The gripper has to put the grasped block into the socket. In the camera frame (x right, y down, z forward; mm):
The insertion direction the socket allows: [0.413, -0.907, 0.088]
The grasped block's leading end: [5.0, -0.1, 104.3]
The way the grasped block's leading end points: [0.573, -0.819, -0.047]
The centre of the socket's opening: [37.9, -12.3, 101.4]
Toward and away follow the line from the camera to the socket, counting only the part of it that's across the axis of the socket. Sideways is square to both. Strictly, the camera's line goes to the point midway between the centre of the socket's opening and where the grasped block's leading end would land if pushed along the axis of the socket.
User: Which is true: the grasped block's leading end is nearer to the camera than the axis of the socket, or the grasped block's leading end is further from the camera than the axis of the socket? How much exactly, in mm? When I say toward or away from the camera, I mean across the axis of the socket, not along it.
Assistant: Further, 1 mm
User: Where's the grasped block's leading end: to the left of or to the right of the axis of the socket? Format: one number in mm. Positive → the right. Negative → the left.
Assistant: -25
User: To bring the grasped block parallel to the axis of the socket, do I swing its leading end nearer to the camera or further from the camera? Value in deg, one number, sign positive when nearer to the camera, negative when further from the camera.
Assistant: -6
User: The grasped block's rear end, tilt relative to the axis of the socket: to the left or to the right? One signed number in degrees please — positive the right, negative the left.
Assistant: -12
